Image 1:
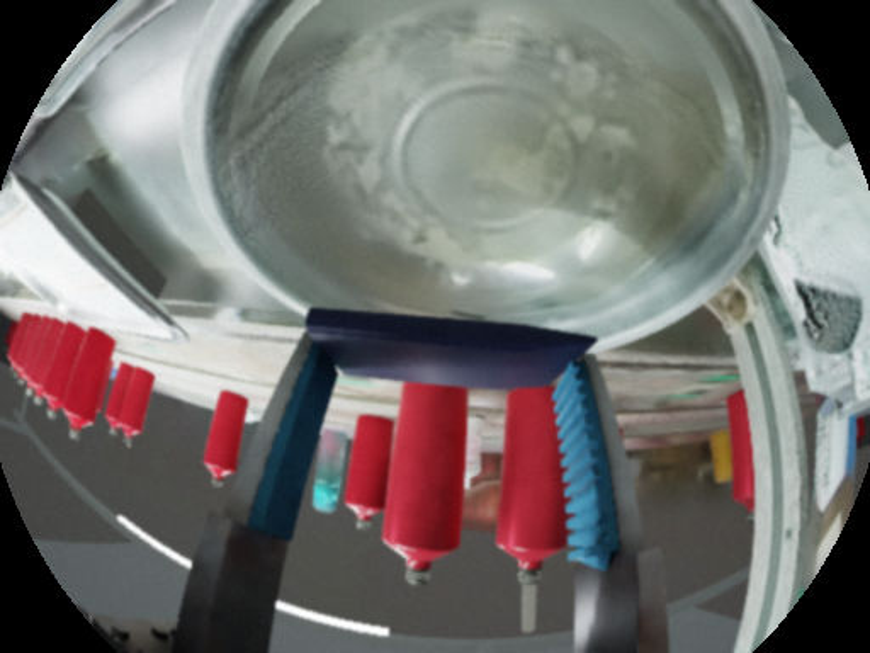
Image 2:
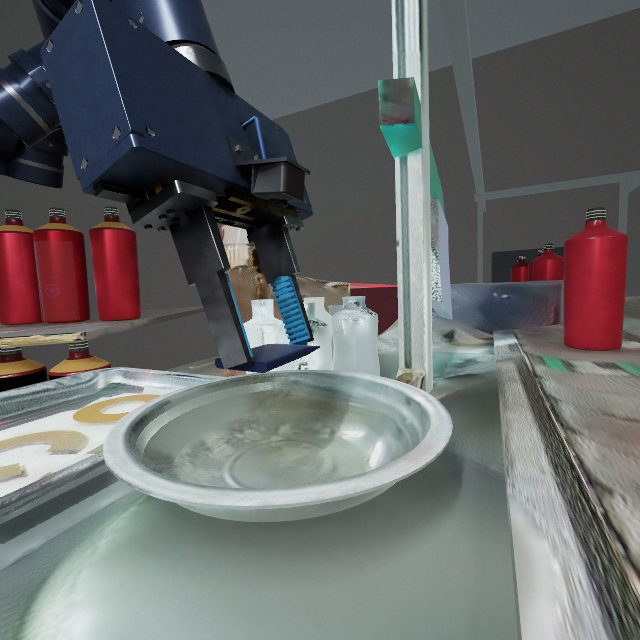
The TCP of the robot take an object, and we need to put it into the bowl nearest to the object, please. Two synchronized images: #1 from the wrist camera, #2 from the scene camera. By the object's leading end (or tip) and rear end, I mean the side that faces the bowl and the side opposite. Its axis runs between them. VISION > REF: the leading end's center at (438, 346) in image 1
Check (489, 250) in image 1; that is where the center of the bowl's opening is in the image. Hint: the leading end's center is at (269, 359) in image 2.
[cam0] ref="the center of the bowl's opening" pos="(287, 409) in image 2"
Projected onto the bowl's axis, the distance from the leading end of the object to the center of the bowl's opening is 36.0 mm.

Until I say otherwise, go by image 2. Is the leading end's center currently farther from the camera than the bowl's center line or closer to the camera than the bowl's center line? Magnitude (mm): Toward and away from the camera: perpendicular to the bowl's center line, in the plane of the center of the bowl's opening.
closer, 10.2 mm
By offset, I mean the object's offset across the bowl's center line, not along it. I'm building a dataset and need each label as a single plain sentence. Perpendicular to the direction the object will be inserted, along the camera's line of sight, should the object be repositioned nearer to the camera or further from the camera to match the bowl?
It should be repositioned further from the camera.
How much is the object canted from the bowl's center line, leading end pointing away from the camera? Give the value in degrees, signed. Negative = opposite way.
1
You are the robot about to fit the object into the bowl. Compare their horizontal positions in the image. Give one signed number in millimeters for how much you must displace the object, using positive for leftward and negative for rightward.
-9.5 mm
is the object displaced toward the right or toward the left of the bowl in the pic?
toward the left
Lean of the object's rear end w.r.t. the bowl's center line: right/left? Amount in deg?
0 degrees
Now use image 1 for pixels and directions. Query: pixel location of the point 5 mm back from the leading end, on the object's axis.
(436, 364)
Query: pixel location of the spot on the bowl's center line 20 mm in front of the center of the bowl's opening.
(489, 302)
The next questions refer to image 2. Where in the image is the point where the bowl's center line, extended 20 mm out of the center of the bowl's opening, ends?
(285, 379)
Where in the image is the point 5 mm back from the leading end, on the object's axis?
(269, 351)
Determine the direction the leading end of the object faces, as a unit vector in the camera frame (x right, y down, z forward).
[0.03, 0.99, 0.10]
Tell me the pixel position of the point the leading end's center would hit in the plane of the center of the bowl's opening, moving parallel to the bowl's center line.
(272, 415)
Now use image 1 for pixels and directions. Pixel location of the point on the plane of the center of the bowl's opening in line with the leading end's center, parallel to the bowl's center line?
(447, 242)
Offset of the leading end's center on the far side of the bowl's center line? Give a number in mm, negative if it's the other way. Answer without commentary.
-3.0
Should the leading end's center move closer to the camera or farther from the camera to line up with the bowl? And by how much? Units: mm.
farther, 3.0 mm
